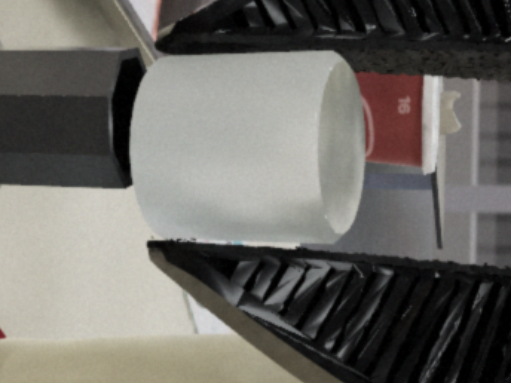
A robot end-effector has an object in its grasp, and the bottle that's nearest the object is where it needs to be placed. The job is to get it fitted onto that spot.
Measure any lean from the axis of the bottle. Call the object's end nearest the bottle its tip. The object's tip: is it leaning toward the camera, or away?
away
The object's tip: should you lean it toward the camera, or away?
toward
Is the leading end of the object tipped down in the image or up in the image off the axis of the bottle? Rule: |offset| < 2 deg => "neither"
neither
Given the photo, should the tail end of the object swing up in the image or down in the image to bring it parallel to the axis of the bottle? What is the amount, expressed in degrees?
Down, 1 deg
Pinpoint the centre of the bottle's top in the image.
(131, 117)
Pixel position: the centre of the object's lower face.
(171, 148)
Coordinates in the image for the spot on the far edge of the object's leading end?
(206, 147)
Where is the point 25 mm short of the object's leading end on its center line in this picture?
(333, 148)
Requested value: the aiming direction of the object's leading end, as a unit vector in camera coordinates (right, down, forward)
[-0.93, -0.03, 0.37]
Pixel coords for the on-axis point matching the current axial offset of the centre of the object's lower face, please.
(171, 118)
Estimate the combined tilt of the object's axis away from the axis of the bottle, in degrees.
8 deg
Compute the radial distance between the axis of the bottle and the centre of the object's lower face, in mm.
4.4 mm
